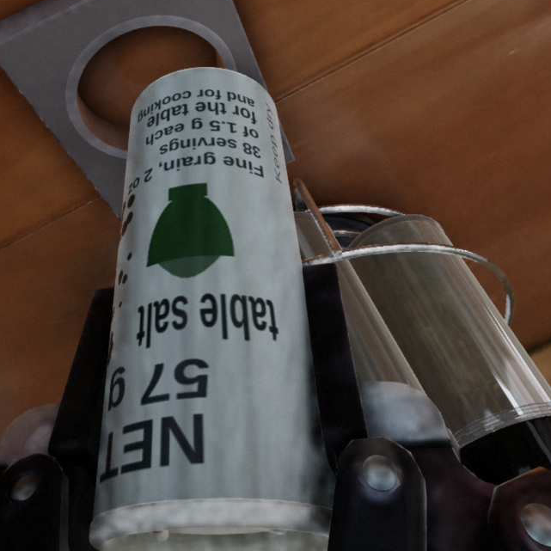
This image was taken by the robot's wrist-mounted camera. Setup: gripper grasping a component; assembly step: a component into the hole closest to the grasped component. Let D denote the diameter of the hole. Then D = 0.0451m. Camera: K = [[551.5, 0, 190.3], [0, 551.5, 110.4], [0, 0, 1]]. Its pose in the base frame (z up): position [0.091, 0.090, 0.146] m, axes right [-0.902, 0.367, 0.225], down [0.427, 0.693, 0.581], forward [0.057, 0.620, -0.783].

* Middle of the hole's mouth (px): (154,94)
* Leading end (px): (203,119)
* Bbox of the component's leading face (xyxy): [132, 64, 276, 164]
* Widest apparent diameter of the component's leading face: 144 px
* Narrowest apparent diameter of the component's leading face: 100 px
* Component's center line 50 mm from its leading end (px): (208,284)
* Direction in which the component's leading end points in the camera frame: [0.00, -0.71, 0.70]
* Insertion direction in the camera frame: [-0.23, -0.58, 0.78]
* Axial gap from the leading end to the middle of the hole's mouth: 13.3 mm
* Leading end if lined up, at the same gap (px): (162,120)
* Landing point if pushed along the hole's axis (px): (193,93)
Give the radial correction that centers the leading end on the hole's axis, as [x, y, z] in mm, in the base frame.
[10.4, -5.9, 0.0]
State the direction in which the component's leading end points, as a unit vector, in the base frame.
[-0.26, -0.06, -0.96]
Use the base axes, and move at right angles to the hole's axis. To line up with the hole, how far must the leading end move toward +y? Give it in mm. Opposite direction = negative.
-5.9
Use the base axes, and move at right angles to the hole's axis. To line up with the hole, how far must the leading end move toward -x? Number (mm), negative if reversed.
-10.4
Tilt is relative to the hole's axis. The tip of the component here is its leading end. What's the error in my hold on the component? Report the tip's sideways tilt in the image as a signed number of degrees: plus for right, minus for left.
15°
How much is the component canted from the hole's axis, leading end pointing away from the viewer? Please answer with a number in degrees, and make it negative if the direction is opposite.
-5
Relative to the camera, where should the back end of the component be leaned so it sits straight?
Toward the camera
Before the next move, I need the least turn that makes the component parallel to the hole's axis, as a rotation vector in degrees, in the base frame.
[3, -15, 0]
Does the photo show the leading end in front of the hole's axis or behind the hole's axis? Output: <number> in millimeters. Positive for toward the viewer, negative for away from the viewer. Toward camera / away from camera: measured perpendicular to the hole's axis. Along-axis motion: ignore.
-4.6
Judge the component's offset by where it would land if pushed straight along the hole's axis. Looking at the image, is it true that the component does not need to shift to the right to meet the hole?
Yes
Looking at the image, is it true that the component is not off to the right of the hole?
No
